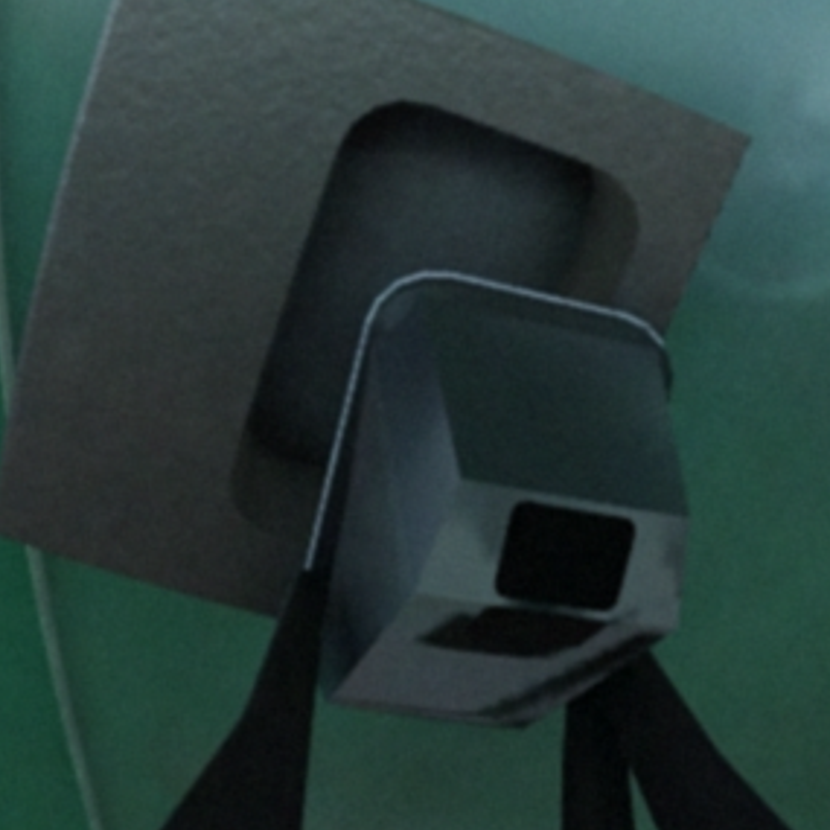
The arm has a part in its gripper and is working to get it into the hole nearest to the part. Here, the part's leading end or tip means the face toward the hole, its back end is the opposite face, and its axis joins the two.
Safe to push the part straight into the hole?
No. Turn the part 6° clockwise, as seen from its back end. Shift the part 1.8 mm left and 22.4 mm towards the camera. Then guide it straight in.

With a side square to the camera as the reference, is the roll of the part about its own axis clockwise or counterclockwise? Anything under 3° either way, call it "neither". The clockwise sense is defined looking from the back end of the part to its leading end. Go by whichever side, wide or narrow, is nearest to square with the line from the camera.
Clockwise

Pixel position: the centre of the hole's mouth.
(426, 364)

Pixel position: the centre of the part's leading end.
(470, 502)

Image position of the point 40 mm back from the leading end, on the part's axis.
(506, 680)

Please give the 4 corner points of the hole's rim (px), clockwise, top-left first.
(362, 80), (660, 191), (481, 590), (215, 520)

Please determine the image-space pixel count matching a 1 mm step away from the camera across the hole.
6.3

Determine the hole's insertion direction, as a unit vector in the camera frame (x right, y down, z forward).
[-0.14, -0.35, 0.93]

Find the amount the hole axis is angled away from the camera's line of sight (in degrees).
23°

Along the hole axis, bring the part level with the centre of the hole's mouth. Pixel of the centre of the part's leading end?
(467, 490)
